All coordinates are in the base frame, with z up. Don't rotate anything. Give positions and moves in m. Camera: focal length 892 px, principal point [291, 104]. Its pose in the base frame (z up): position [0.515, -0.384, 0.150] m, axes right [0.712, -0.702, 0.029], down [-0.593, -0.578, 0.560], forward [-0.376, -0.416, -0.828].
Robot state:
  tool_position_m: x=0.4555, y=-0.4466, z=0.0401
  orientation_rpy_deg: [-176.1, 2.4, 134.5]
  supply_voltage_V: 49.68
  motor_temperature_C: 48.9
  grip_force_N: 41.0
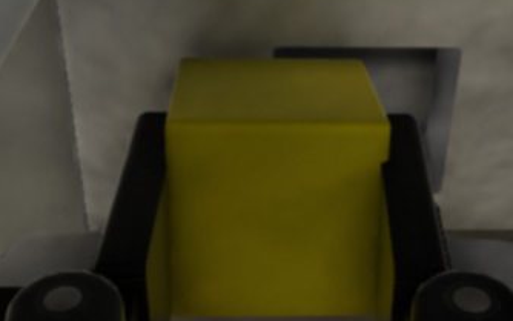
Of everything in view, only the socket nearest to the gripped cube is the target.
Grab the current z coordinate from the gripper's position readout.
0.0401

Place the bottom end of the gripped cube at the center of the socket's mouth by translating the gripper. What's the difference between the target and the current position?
x=0.0108, y=-0.0121, z=-0.0060
